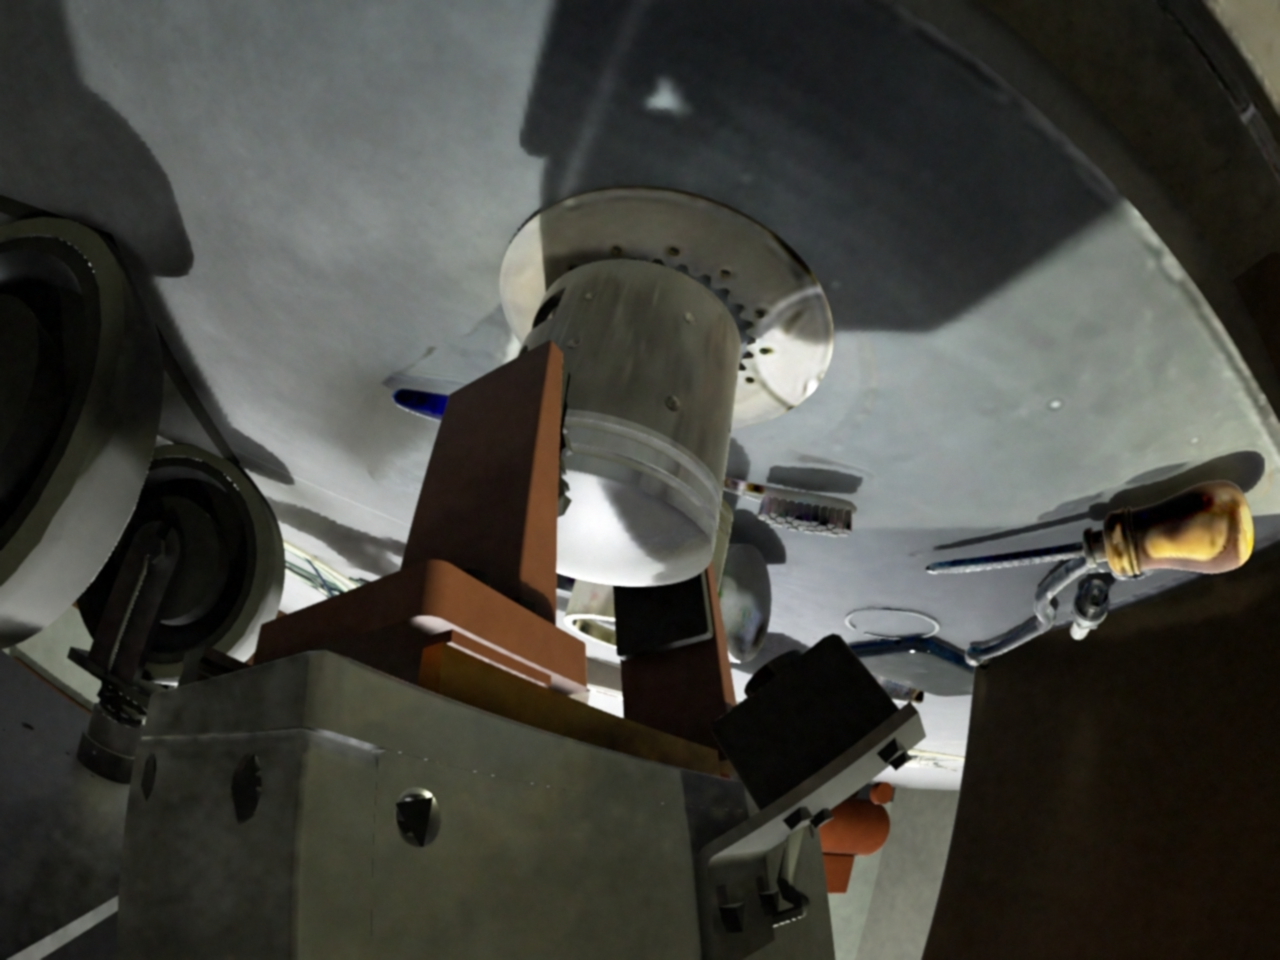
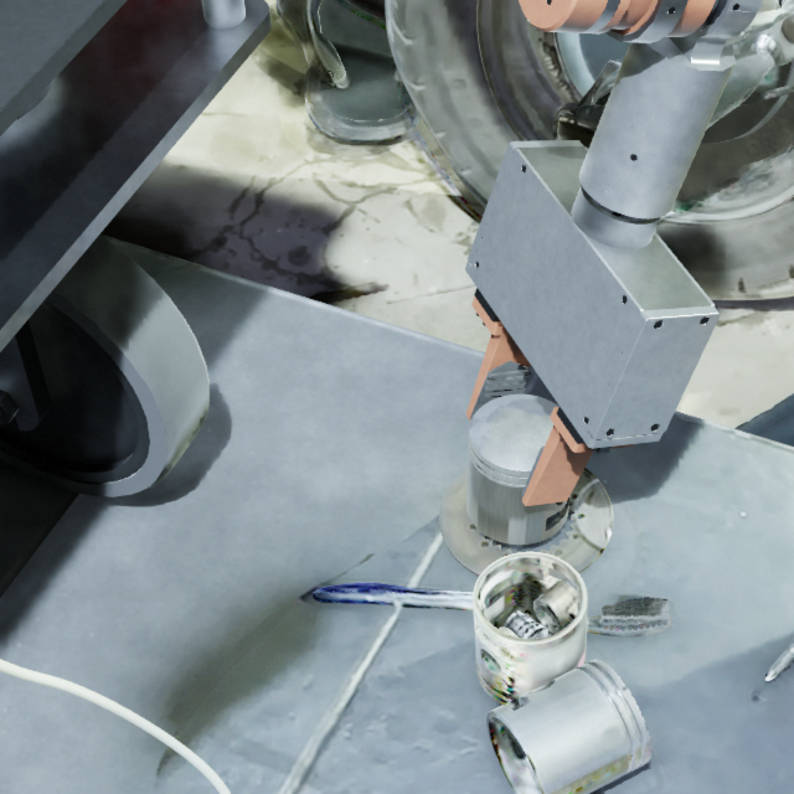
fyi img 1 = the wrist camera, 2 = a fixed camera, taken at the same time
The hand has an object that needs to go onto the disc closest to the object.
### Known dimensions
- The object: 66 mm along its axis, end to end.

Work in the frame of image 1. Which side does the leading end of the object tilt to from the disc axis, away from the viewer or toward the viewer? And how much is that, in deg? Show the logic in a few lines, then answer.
Leading end at (637, 340)
50 mm back along its center line: (595, 497)
If it were straight, that would be at (585, 499)
The difference has a component of 4.5 px toward the viewer
At about 1.74 px/mm, that's 4.5 / 1.74 = 2.6 mm
Its back end leans asin(2.6 / 50) = 3° that way, so its leading end points away from the viewer
=> 3 deg away
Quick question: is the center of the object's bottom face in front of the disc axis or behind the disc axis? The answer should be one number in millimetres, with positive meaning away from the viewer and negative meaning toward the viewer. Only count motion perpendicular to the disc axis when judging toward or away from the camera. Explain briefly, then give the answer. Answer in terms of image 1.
Image 1: leading end at (637, 340), disc at (659, 332)
Image 2: leading end at (517, 505), disc at (526, 515)
Let g be the gap along the axis, d the offset away from image 1's camera, and s the offset to the right in image 1
s ≈ -5.2 mm
In image 1 it looks 3.9 mm out along the axis: 0.75 g + 0.66 d + 0.01 s = 3.9
In image 2 it looks 5.7 mm out along the axis: 0.62 g - 0.76 d - 0.2 s = 5.7
Solving: g = 6.2 mm, d = -1.1 mm
=> -1.1
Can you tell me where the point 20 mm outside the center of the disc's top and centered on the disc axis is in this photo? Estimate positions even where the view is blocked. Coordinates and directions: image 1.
(642, 386)
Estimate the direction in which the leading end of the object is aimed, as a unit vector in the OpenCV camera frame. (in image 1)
[0.19, -0.85, 0.49]
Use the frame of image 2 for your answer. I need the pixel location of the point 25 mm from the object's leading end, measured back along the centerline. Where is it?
(519, 475)
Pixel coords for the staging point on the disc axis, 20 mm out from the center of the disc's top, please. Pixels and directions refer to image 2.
(525, 493)
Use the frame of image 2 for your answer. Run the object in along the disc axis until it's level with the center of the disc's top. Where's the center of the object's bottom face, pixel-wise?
(517, 512)
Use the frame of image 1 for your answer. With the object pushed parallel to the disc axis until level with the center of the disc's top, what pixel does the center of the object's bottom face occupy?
(642, 324)
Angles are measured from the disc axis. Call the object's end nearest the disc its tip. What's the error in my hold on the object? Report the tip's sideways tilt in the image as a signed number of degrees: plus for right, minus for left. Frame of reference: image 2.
-3°
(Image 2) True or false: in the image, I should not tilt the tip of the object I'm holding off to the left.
True
